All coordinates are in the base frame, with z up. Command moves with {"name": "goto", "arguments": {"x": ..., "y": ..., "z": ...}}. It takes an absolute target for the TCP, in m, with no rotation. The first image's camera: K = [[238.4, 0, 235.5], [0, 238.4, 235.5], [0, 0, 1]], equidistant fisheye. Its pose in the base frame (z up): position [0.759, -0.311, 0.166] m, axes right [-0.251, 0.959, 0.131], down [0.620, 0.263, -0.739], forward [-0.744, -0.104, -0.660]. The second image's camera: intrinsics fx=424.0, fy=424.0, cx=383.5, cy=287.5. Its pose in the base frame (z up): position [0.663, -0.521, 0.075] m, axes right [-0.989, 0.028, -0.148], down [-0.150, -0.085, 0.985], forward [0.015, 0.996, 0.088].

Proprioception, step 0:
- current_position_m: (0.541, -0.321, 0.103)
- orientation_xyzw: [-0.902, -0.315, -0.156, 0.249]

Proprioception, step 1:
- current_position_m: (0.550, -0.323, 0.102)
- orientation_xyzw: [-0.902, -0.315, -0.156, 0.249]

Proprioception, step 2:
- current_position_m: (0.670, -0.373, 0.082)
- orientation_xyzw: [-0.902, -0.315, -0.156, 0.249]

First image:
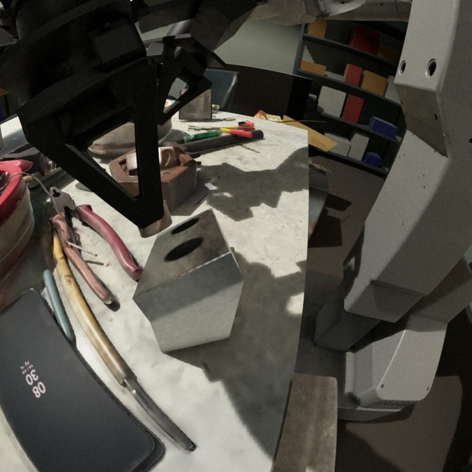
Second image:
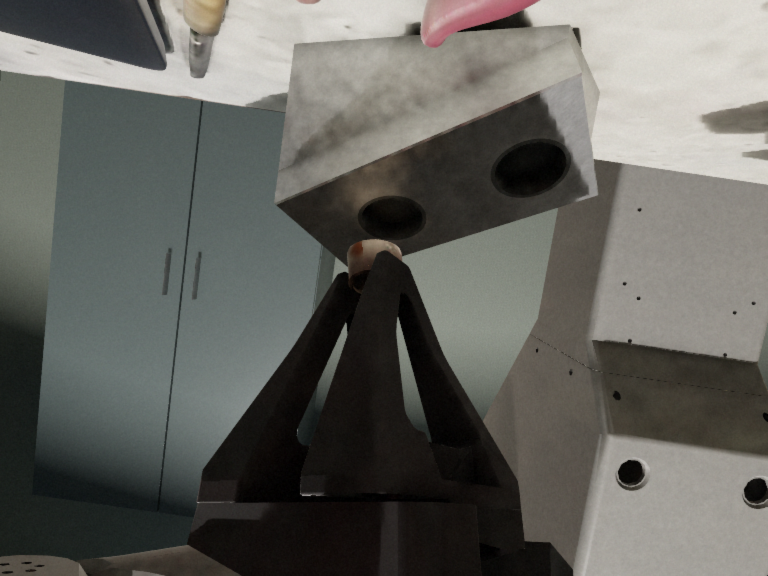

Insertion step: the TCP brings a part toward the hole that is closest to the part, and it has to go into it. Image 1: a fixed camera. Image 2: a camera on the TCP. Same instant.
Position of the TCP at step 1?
(0.550, -0.323, 0.102)
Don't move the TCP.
{"name": "goto", "arguments": {"x": 0.670, "y": -0.373, "z": 0.082}}
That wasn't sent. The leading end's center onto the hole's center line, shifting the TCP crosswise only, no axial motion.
{"name": "goto", "arguments": {"x": 0.663, "y": -0.369, "z": 0.083}}
